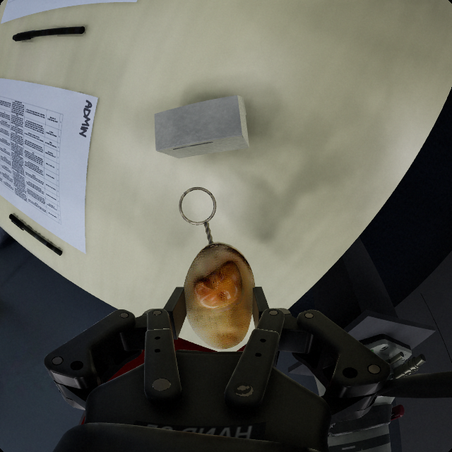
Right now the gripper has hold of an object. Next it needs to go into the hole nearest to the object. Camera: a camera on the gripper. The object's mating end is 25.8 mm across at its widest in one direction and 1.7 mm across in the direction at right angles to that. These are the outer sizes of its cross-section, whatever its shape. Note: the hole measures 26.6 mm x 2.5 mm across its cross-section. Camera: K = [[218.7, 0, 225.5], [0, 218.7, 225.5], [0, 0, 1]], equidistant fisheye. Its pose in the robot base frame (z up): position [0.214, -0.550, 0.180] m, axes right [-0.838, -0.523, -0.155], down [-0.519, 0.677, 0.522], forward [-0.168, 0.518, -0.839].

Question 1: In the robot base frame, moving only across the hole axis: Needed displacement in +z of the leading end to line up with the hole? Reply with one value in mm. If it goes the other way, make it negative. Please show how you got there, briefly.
Move right ≈ 0.3 mm, along [-0.79, -0.53, -0.31]
Move away from the camera ≈ -14.8 mm, along [0.00, 0.50, -0.86]
z: 0.3 × -0.31 + -14.8 × -0.86 = 12.6 mm
=> 12.6
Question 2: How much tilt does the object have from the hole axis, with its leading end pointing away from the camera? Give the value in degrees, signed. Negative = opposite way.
-1
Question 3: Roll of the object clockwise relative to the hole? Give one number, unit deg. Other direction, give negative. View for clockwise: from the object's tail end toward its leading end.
11
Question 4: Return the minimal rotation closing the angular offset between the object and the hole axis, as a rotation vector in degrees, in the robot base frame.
[1, 0, 1]
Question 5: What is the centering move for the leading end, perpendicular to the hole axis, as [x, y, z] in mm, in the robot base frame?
[-0.2, -7.6, 12.7]
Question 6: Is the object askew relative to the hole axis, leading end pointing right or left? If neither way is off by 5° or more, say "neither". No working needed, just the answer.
neither
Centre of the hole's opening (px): (192, 145)
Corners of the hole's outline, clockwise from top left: (172, 149), (212, 141), (213, 142), (173, 149)
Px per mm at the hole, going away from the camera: 0.4
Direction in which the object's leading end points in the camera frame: [-0.08, -0.99, -0.13]
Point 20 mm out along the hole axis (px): (195, 177)
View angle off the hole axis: 75°
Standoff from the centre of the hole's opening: 25.1 mm
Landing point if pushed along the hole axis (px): (192, 151)
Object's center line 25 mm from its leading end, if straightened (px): (199, 223)
